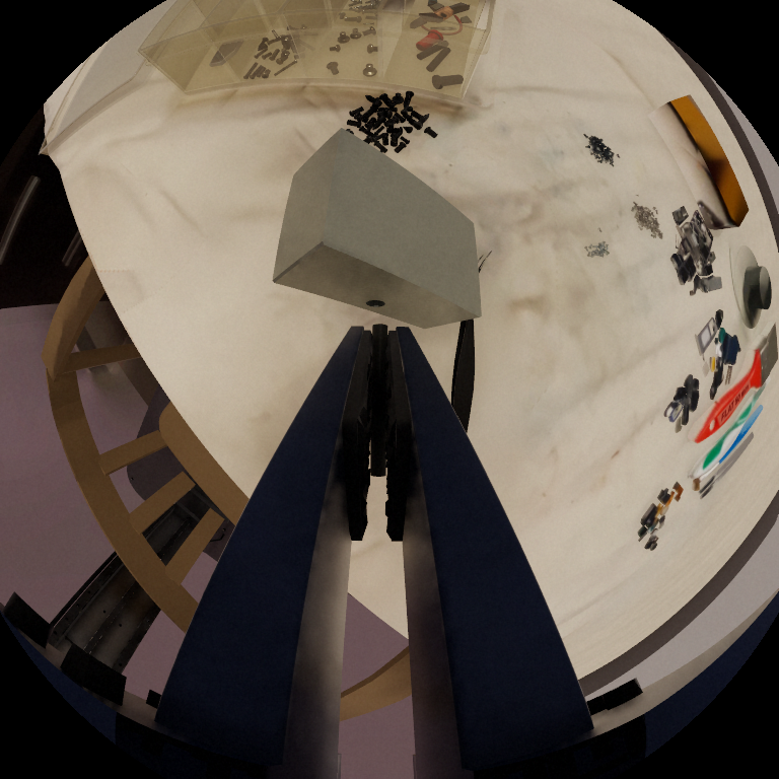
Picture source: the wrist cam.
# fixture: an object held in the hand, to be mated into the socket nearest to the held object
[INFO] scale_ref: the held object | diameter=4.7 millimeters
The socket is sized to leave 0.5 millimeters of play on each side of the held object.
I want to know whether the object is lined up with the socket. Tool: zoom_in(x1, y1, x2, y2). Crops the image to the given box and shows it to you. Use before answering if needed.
zoom_in(310, 270, 460, 420)
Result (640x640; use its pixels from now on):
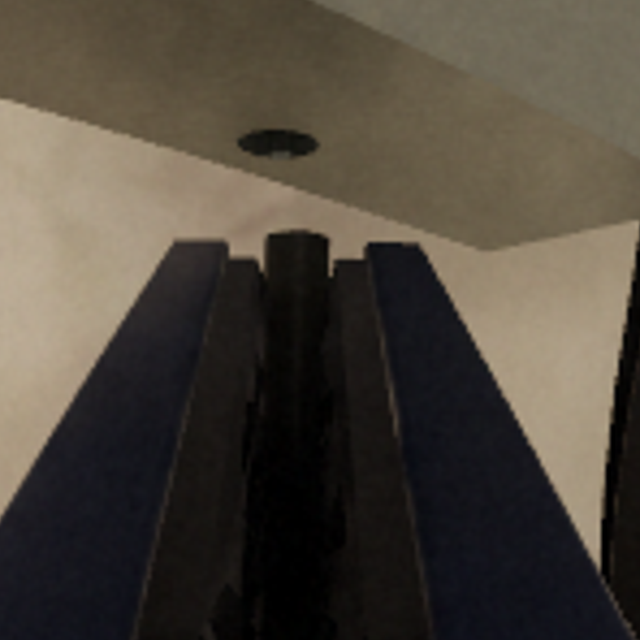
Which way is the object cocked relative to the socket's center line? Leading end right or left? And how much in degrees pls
0.7 degrees left
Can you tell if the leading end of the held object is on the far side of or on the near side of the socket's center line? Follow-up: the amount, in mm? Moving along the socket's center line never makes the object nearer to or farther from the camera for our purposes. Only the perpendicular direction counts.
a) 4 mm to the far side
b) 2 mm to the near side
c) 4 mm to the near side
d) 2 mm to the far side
a
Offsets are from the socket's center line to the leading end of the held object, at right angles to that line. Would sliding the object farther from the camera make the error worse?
Yes
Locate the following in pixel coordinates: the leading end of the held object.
(297, 239)
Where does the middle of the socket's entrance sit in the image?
(278, 144)
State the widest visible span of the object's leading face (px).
66
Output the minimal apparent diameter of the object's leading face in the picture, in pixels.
18
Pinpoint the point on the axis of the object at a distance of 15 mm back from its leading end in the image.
(294, 446)
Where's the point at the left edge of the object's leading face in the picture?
(264, 239)
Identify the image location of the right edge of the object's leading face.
(330, 240)
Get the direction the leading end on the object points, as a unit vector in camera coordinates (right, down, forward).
[0.01, -1.00, 0.08]
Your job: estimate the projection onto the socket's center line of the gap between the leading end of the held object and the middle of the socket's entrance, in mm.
6
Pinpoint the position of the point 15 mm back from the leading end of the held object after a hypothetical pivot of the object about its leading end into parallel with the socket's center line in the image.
(291, 446)
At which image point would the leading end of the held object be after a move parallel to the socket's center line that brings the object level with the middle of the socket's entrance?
(299, 164)
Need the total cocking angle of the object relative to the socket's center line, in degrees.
0.9
